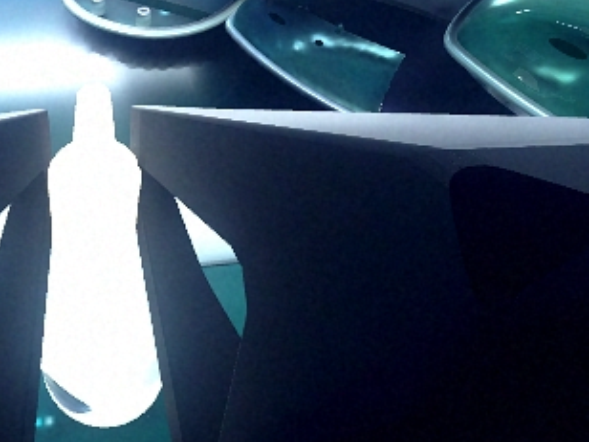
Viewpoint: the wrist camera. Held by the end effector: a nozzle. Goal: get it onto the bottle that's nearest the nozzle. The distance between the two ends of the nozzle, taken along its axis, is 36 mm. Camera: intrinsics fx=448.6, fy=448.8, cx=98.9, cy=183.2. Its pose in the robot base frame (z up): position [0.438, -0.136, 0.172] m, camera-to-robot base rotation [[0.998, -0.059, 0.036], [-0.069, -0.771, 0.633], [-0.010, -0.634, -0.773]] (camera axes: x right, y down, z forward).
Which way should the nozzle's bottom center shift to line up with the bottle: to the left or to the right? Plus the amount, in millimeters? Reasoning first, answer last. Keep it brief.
Bottom at (94, 230), bottle at (108, 272)
Gap along the axis ≈ 25.5 mm
Pushed straight on, it lands at (96, 287)
Its miss has a component of 11.8 px to the left
Scale that way ≈ 3.97 px/mm
Offset = 11.8 / 3.97 = 3.0 mm
Answer: 3.0 mm right
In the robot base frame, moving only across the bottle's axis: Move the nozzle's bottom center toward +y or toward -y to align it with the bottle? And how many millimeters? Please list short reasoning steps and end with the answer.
Move to the right ≈ 3.0 mm, along [1.00, -0.06, 0.00]
Move away from the viewer ≈ 3.9 mm, along [0.06, 1.00, 0.00]
y: 3.0 × -0.06 + 3.9 × 1.0 = 3.7 mm
Answer: 3.7 mm +y
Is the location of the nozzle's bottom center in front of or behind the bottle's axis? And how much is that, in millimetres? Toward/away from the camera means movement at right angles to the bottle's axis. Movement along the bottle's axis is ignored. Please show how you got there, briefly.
Bottom at (94, 230), bottle at (108, 272)
Gap along the axis ≈ 25.5 mm
Pushed straight on, it lands at (96, 287)
Its miss has a component of 14.2 px toward the viewer
Scale that way ≈ 3.62 px/mm
Offset = 14.2 / 3.62 = 3.9 mm
Answer: 3.9 mm in front
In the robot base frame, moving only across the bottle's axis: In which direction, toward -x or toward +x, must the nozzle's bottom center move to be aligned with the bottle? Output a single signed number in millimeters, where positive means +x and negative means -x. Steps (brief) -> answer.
Move to the right ≈ 3.0 mm, along [1.00, -0.06, 0.00]
Move away from the viewer ≈ 3.9 mm, along [0.06, 1.00, 0.00]
x: 3.0 × 1.0 + 3.9 × 0.06 = 3.2 mm
Answer: 3.2
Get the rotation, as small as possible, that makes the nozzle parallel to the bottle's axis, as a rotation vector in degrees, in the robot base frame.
[1, 1, 0]
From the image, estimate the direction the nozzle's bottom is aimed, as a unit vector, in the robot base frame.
[0.01, -0.02, -1.00]
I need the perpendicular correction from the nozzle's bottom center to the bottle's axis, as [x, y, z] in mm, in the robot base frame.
[3.2, 3.7, 0.0]
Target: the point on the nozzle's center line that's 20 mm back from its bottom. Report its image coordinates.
(91, 164)
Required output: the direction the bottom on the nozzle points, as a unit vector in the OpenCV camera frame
[0.02, 0.64, 0.76]
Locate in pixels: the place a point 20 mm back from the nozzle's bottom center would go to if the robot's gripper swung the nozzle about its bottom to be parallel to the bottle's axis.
(92, 165)
